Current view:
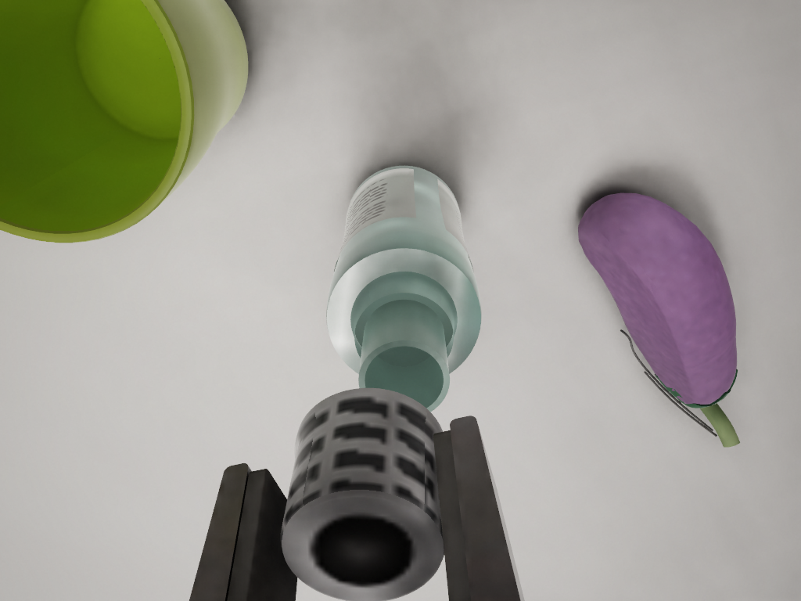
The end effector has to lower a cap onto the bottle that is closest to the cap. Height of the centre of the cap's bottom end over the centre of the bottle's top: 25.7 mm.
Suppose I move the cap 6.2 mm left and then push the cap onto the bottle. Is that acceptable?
No. That move goes the wrong way. Tilt the cap's tail end 5° towards the camera, pivoting on its leading end. Move the cap 6.2 mm right. Then slide it straight on.
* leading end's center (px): (371, 448)
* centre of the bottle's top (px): (404, 381)
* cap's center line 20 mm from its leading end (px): (363, 535)
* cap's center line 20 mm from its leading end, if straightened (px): (365, 527)
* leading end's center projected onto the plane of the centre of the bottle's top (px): (375, 376)
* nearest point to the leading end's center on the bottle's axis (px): (404, 453)
